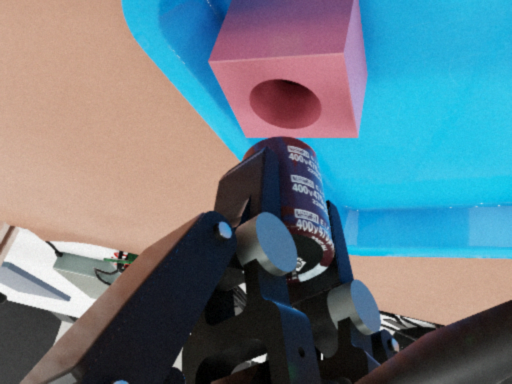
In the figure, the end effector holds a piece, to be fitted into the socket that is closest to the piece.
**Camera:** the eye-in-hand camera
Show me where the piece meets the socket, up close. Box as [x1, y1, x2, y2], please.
[170, 30, 420, 280]
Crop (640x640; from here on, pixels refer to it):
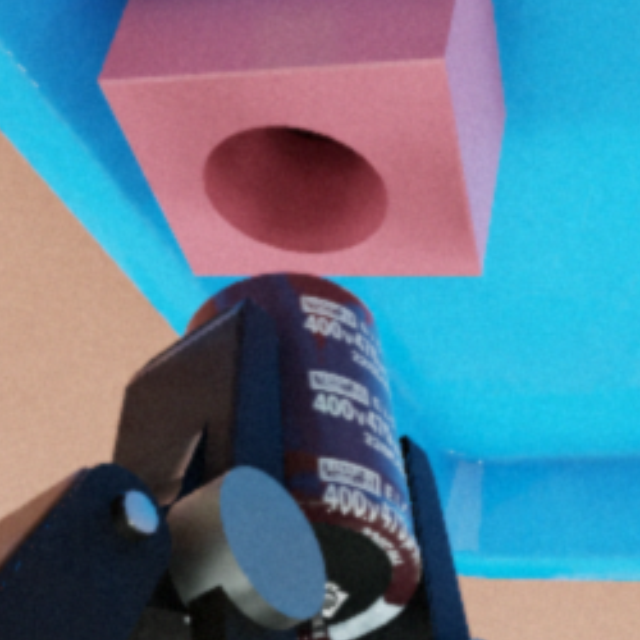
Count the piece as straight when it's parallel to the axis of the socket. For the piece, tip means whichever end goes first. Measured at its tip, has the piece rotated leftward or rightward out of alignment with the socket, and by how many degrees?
Leftward, 12°
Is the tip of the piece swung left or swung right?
It's swung left.
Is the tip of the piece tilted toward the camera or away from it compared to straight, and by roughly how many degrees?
Away from the camera, 18°
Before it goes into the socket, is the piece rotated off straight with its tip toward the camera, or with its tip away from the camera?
It's rotated with its tip away from the camera.
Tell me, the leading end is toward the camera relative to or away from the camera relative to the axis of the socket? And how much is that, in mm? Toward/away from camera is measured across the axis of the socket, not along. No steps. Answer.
Toward, 1 mm
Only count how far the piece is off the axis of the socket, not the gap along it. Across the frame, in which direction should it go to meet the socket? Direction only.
left
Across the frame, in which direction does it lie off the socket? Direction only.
right
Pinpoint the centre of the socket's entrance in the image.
[294, 193]
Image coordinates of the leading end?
[280, 347]
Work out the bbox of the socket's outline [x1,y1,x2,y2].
[202, 126, 387, 253]
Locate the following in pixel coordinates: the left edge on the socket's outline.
[202, 171]
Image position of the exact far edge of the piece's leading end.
[268, 418]
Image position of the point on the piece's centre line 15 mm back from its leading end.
[285, 414]
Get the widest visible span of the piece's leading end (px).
199 px
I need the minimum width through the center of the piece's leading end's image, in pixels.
149 px
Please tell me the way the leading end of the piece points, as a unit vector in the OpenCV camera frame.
[-0.02, -0.70, 0.71]
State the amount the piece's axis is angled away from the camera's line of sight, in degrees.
42°
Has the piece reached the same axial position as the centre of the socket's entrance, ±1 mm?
No
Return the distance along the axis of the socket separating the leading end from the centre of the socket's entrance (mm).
32 mm
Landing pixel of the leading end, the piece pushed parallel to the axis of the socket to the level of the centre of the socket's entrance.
[317, 195]
